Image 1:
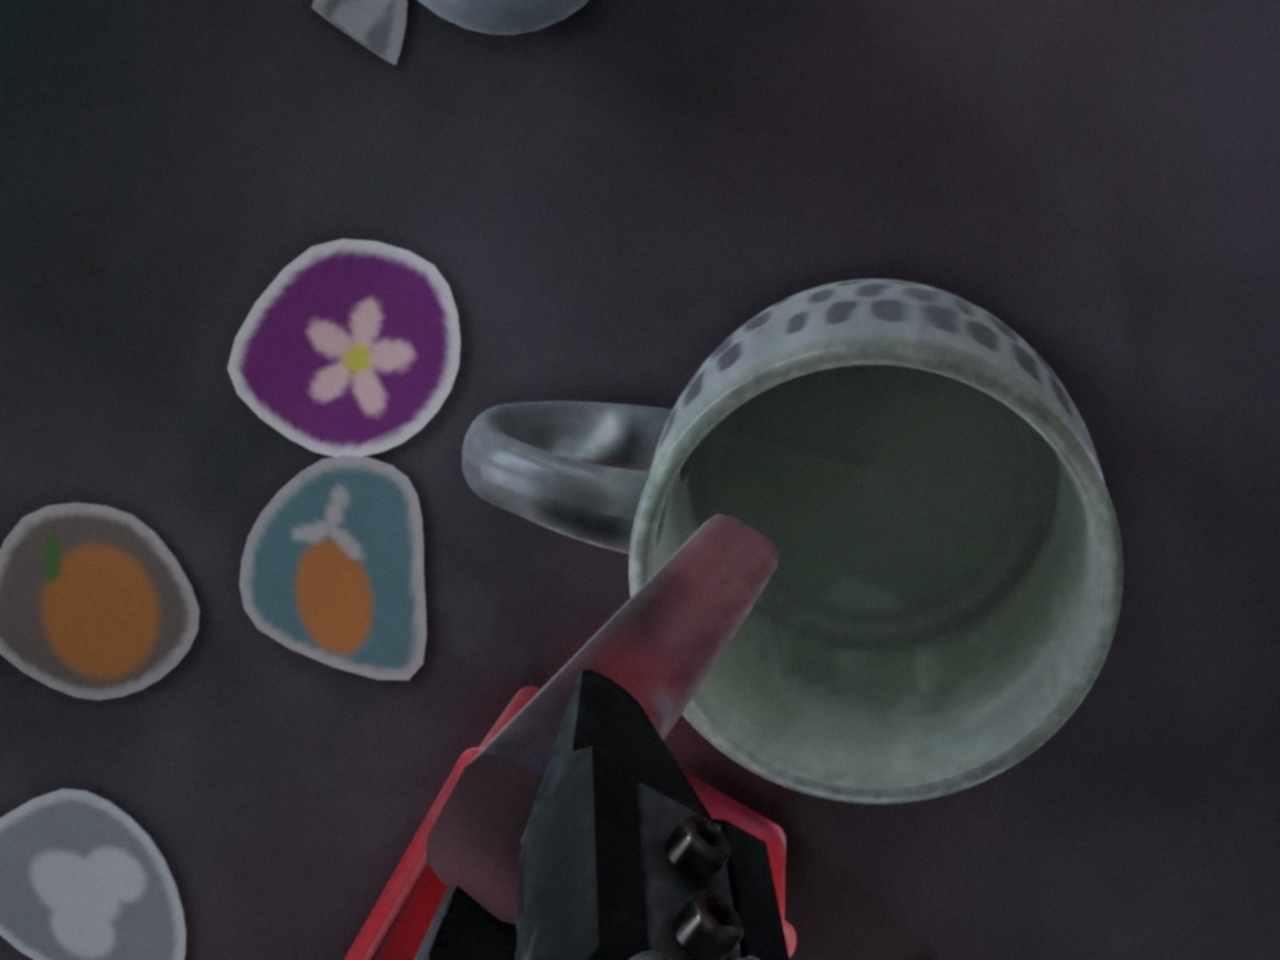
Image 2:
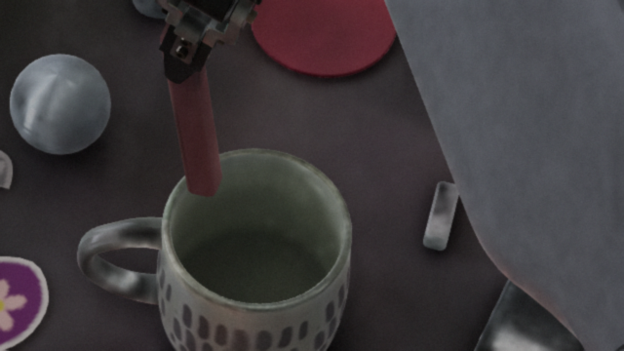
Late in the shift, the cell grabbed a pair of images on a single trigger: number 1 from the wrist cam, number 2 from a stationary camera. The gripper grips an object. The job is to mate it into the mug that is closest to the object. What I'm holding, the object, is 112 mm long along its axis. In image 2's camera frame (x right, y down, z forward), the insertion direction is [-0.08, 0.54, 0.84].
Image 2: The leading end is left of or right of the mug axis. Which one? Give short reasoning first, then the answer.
Leading end at (205, 181), mug at (257, 226)
Gap along the axis ≈ 28.5 mm
Pushed straight in, it lands at (203, 212)
Its miss has a component of 54.7 px left
Scale that way ≈ 1.99 px/mm
Offset = 54.7 / 1.99 = 27.5 mm
Final answer: Left
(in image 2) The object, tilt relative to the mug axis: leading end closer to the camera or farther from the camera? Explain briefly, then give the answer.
Leading end at (205, 181)
50 mm back along its center line: (194, 119)
If it were straight, that would be at (207, 123)
The difference has a component of 3.8 px farther from the camera
At about 1.77 px/mm, that's 3.8 / 1.77 = 2.1 mm
Its back end leans asin(2.1 / 50) = 2° that way, so its leading end points closer to the camera
Final answer: Closer
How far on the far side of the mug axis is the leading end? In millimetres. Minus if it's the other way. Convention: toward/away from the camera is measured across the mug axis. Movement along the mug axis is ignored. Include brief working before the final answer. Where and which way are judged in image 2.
Image 2: leading end at (205, 181), mug at (257, 226)
Image 1: leading end at (727, 566), mug at (869, 584)
Let g be the gap along the axis, d the offset away from image 2's camera, and s the offset to the right in image 2
s ≈ -27.4 mm
In image 2 it looks 19.3 mm out along the axis: 0.52 g + 0.85 d + 0.03 s = 19.3
In image 1 it looks -3.1 mm out along the axis: 0.34 g - 0.9 d + 0.26 s = -3.1
Solving: g = 28.4 mm, d = 6.3 mm
Final answer: +6.3
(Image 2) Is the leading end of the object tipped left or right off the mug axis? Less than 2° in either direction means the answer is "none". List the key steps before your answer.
Leading end at (205, 181)
50 mm back along its center line: (194, 119)
If it were straight, that would be at (207, 123)
The difference has a component of 13.6 px left
At about 2.16 px/mm, that's 13.6 / 2.16 = 6.3 mm
Its back end leans asin(6.3 / 50) = 7° that way, so its leading end points right
Final answer: Right
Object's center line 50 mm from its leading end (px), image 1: (657, 653)
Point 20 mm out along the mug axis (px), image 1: (869, 621)
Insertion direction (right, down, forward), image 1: [0.15, -0.27, 0.95]
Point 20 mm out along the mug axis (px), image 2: (259, 205)
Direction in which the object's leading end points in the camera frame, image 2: [0.05, 0.58, 0.81]
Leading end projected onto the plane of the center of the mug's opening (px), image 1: (741, 518)
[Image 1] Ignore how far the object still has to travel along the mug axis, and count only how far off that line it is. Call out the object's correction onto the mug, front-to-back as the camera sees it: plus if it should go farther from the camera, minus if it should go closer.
+10.0 mm
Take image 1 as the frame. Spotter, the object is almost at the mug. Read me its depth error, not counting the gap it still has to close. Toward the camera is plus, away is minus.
+10.0 mm
